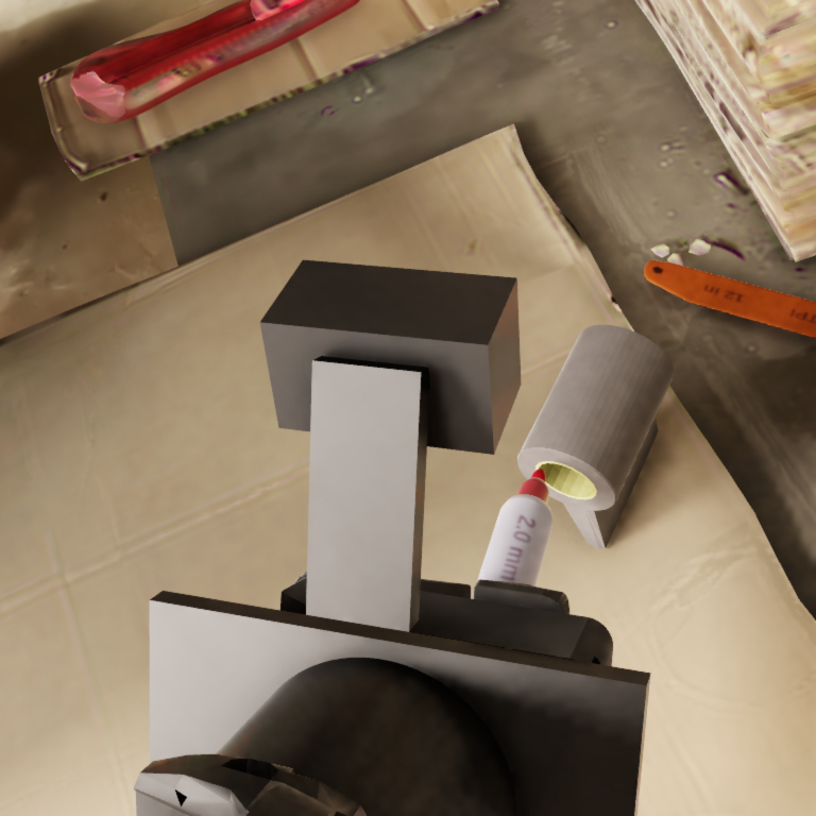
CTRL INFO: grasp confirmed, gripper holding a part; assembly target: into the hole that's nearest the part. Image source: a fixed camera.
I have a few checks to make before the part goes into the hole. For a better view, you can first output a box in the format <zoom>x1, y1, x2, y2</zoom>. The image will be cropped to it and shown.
<zoom>440, 370, 670, 600</zoom>
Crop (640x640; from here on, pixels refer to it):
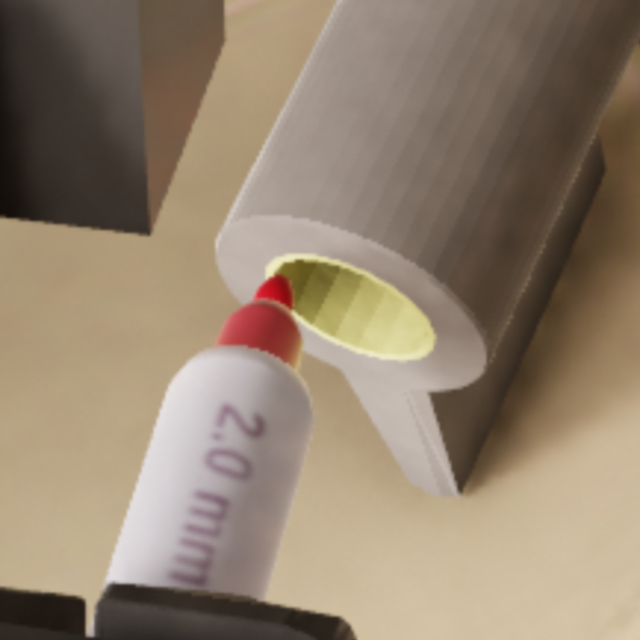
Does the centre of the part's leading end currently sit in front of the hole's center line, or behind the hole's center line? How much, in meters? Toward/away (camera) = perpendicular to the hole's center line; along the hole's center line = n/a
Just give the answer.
0.0059 m in front
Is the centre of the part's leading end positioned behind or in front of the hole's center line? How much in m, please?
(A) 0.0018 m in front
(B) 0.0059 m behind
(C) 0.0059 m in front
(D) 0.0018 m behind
C
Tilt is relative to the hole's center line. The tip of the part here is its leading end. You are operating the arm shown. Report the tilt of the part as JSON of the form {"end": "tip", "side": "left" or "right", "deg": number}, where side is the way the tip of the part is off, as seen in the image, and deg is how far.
{"end": "tip", "side": "left", "deg": 7}
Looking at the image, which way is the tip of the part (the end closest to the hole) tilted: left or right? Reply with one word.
left
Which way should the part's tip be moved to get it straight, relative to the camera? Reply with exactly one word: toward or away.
toward
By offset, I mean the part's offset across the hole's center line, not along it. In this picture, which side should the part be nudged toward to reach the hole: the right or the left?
It should be nudged toward the right.
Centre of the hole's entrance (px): [349, 307]
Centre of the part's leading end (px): [280, 279]
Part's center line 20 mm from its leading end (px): [240, 411]
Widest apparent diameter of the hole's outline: 166 px
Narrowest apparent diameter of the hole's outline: 69 px
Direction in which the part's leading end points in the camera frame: [0.28, -0.67, 0.69]
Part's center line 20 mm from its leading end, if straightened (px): [205, 430]
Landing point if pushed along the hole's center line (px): [292, 255]
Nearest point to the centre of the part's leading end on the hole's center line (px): [337, 332]
